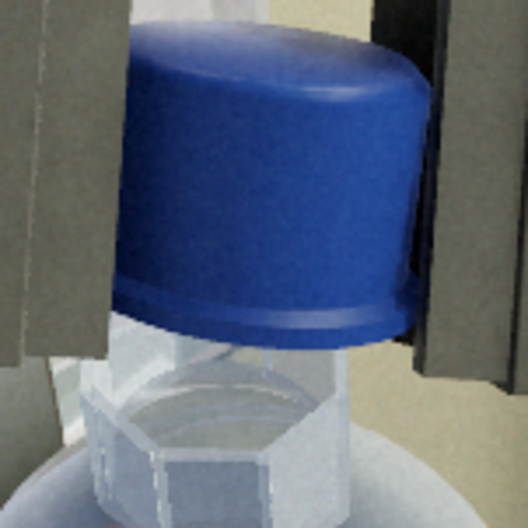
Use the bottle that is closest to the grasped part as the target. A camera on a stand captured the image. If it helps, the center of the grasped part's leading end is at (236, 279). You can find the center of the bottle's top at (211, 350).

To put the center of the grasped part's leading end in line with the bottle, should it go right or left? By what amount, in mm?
left, 2.9 mm
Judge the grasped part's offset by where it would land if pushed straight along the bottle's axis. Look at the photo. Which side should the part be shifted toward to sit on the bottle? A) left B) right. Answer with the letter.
A
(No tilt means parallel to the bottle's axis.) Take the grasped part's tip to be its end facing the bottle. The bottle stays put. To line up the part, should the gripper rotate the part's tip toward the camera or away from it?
Rotate the tip 29° away from the camera.
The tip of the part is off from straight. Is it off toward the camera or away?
toward
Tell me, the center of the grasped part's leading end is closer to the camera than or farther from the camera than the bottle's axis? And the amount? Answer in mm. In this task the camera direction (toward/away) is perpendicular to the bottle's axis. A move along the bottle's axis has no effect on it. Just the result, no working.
farther, 1.0 mm
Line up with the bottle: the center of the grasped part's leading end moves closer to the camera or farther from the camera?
closer
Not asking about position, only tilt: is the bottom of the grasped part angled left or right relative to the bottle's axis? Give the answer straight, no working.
left
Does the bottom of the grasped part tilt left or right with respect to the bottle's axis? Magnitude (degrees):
left, 10°
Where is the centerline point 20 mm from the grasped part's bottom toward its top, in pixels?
(258, 78)
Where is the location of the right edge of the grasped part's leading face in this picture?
(418, 301)
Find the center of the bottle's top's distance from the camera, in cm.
15.6 cm
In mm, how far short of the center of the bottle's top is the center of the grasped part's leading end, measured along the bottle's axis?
9.1 mm
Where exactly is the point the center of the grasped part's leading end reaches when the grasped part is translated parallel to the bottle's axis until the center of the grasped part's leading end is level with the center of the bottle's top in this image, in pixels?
(240, 341)
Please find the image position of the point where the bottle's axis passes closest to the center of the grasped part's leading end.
(206, 289)
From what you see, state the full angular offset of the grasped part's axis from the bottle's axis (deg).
30°
